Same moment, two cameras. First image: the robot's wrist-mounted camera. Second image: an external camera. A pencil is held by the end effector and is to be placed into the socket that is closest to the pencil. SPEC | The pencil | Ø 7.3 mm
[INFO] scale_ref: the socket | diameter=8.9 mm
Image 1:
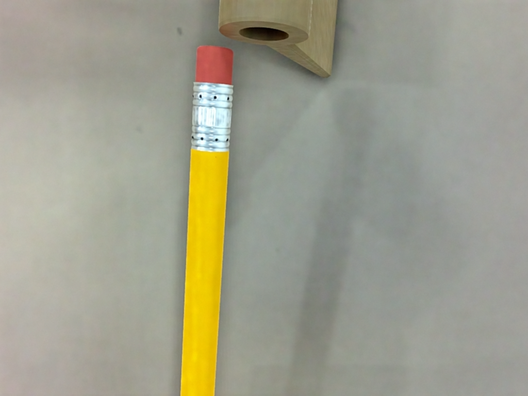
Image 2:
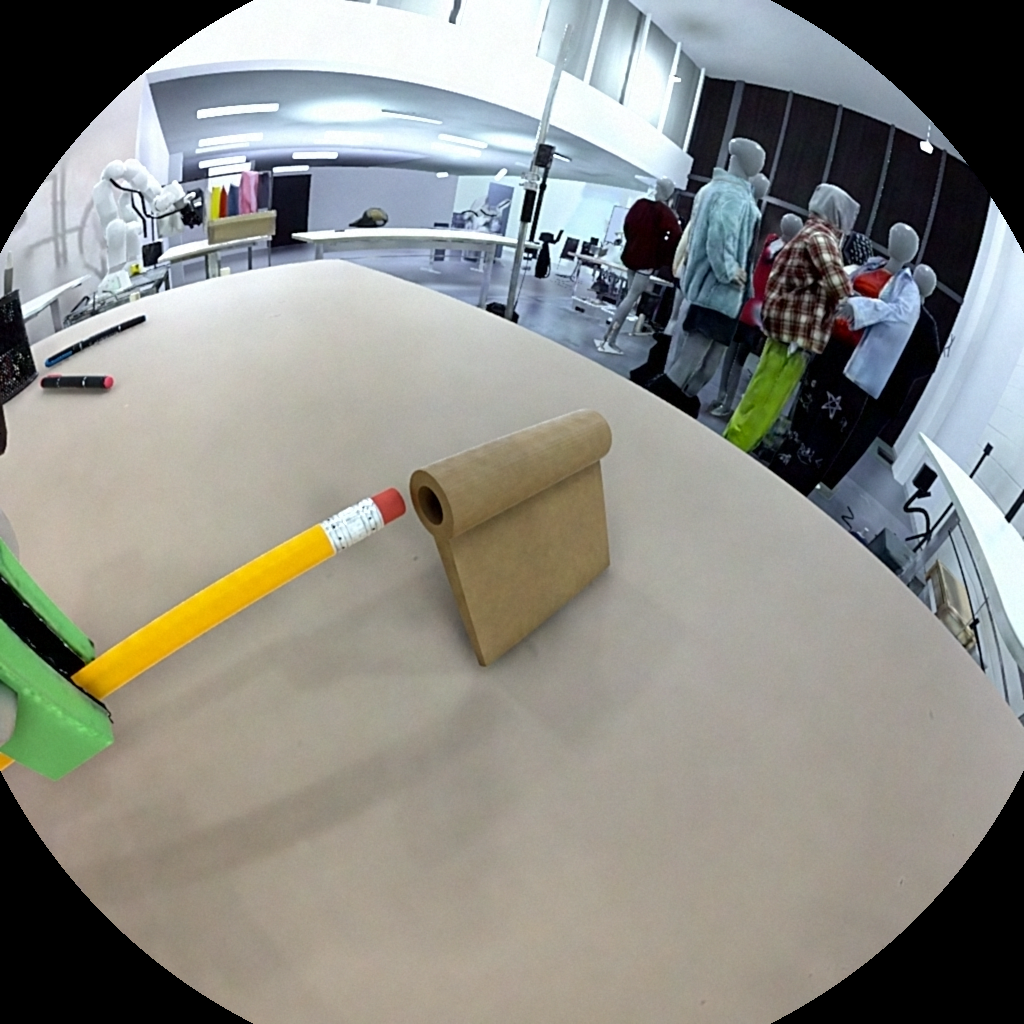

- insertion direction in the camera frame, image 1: [0.07, -0.99, -0.13]
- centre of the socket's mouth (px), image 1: (263, 34)
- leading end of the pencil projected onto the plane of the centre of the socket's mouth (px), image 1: (216, 33)
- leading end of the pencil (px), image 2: (399, 500)
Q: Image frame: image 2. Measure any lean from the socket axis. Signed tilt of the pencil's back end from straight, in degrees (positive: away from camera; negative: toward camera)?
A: +4°
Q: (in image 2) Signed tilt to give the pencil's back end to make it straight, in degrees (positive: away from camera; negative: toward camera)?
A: -4°
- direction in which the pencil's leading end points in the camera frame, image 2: [0.71, -0.45, 0.54]
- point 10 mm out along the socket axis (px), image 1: (259, 92)
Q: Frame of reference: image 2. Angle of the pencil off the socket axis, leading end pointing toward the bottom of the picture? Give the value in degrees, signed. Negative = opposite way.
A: -4
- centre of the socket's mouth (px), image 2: (430, 505)
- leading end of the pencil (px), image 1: (215, 48)
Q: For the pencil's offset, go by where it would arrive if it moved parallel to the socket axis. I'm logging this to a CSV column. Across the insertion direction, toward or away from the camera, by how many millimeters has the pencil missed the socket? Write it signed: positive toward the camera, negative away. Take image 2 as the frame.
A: -8.0
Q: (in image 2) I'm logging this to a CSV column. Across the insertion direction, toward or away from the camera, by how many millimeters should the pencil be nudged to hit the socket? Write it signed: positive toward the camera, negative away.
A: 8.0
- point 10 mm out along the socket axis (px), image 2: (389, 525)
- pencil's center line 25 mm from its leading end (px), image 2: (299, 554)
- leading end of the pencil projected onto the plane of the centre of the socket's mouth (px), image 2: (408, 496)
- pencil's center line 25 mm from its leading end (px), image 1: (208, 183)
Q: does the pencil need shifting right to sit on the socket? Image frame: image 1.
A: yes
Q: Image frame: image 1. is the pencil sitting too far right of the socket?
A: no
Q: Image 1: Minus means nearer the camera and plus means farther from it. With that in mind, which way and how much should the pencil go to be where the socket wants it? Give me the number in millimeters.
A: -2.7 mm
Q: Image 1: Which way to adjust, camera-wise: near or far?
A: Near.
